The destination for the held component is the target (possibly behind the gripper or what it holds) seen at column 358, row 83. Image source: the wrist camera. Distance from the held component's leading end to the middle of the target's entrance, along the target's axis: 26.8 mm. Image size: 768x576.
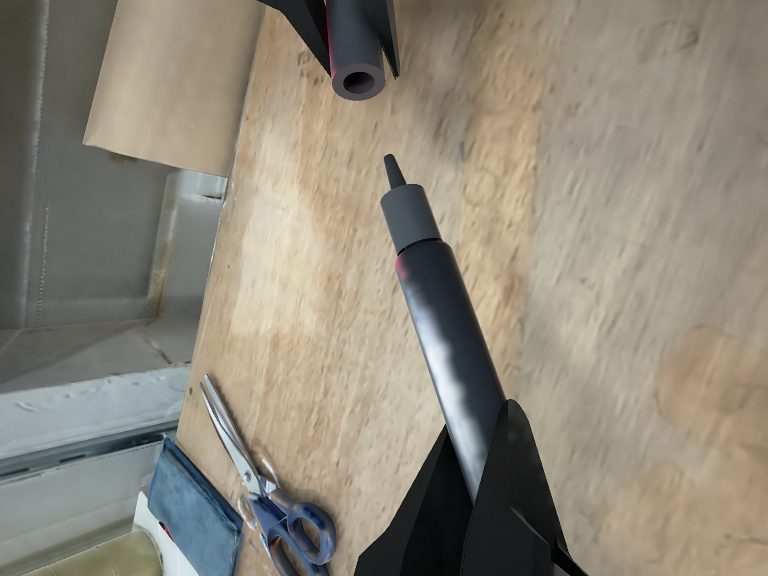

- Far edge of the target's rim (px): (360, 93)
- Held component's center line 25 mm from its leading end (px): (417, 240)
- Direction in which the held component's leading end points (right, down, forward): [-0.28, -0.91, 0.31]
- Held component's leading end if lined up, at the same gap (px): (366, 166)
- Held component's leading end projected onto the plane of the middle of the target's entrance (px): (378, 71)
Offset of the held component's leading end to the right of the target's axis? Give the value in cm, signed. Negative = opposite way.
0.59
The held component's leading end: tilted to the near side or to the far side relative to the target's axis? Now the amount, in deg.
1° to the far side
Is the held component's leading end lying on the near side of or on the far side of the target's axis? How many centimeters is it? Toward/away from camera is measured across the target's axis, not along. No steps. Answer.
0.36 cm to the near side
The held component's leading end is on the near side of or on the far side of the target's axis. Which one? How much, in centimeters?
0.36 cm to the near side
